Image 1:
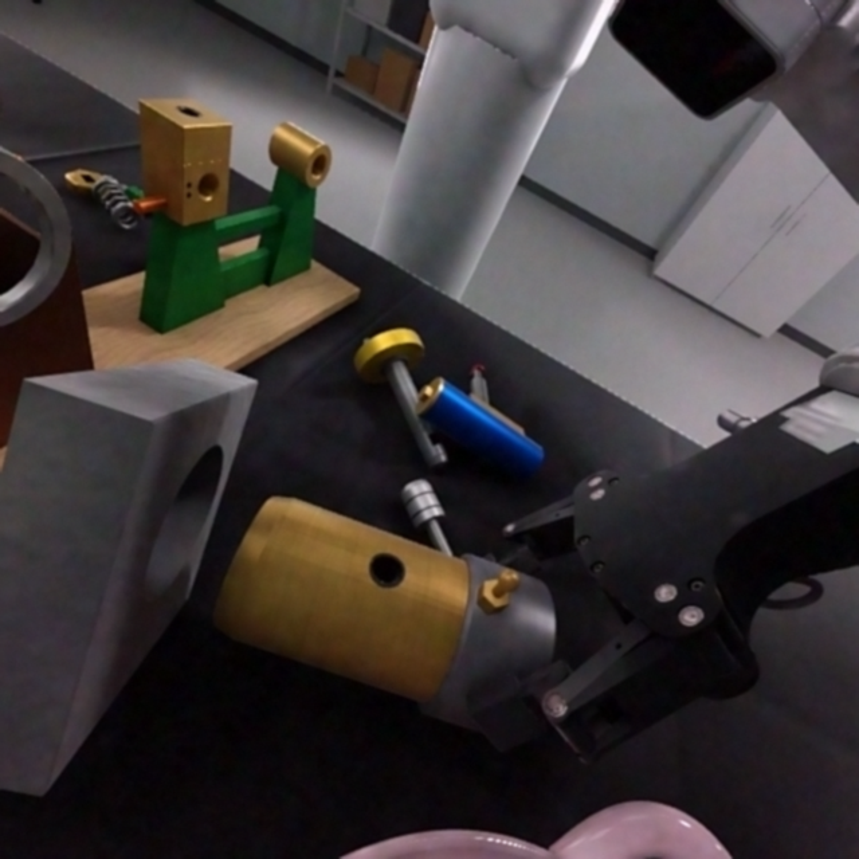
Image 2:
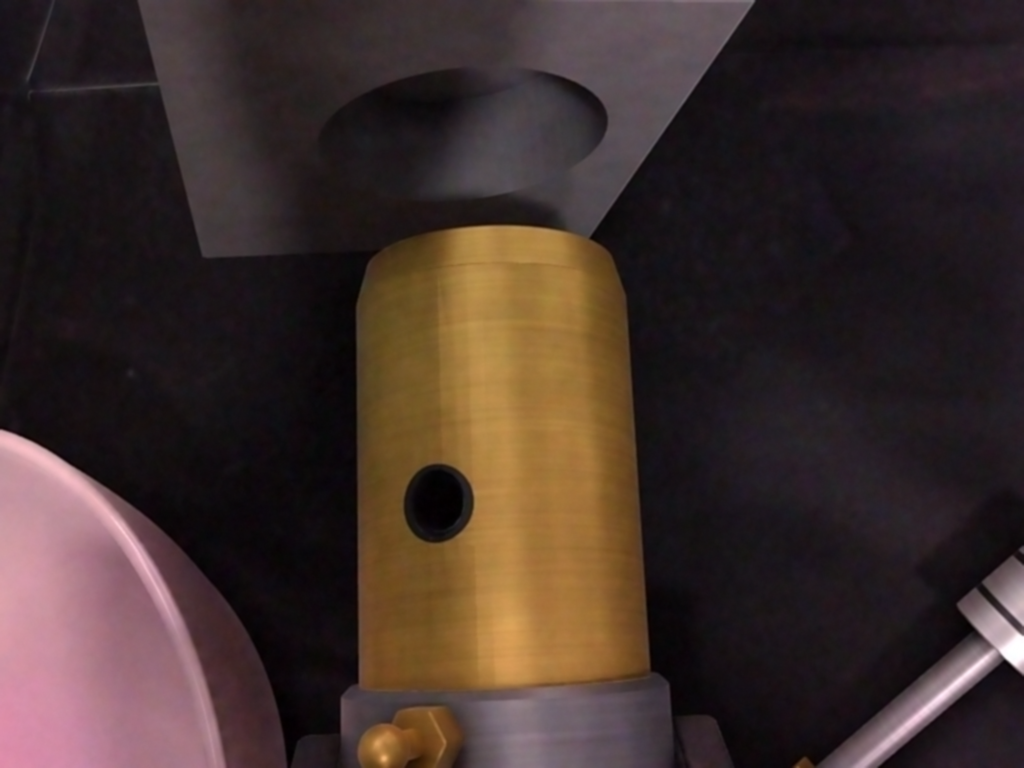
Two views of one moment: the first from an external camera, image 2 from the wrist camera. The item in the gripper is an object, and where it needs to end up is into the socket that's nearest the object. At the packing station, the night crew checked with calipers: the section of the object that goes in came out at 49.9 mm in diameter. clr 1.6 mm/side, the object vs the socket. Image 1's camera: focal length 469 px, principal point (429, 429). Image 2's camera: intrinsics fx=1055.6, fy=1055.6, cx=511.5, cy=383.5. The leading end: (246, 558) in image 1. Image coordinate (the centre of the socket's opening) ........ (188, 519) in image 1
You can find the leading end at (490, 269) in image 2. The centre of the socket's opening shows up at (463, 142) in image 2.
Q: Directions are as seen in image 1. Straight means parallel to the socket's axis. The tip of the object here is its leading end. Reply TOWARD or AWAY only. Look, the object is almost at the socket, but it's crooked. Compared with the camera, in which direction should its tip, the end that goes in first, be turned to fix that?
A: TOWARD
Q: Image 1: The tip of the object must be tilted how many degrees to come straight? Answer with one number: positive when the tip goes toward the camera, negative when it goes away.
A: +3°
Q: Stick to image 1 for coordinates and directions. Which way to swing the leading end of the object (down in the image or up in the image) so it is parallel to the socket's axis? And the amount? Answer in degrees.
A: Down, 3 degrees
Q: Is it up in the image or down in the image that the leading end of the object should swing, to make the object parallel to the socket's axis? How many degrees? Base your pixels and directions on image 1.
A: Down, 3 degrees
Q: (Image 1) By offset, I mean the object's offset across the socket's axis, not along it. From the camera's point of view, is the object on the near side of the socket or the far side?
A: The far side.
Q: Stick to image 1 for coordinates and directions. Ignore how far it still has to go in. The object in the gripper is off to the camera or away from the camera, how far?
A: Away from the camera, 8 mm.
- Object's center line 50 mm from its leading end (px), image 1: (379, 604)
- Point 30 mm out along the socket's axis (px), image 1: (276, 546)
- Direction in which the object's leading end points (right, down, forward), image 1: [-0.93, -0.36, -0.09]
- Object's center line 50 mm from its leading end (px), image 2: (500, 536)
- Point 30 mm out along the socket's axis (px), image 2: (481, 298)
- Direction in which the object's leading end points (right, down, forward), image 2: [-0.04, -0.98, 0.22]
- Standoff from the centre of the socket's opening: 21 mm
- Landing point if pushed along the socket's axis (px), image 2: (477, 165)
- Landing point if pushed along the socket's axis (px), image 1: (185, 540)
